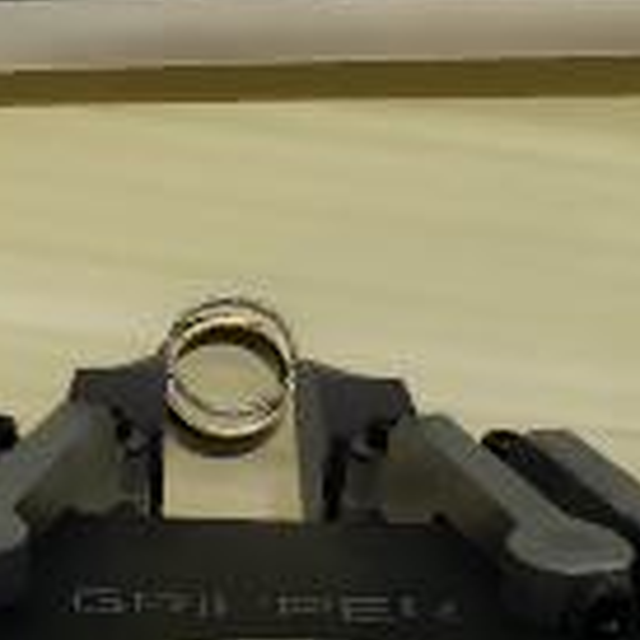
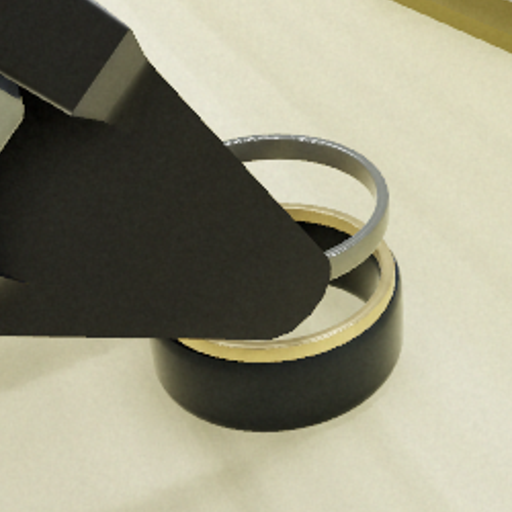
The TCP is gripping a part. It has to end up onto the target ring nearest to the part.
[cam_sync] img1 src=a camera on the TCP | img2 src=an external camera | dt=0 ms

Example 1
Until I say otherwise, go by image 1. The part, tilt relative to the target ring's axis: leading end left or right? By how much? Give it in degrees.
left, 1°
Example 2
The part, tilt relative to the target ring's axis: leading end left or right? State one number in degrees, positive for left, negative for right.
1
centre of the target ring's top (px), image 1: (229, 372)
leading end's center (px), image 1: (230, 359)
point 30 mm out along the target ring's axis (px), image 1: (235, 279)
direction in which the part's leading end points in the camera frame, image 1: [0.03, 0.56, 0.83]
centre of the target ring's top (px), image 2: (273, 266)
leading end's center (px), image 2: (266, 219)
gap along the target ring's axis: 5.0 mm
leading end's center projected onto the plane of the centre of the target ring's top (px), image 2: (271, 267)
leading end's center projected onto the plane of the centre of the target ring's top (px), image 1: (229, 373)
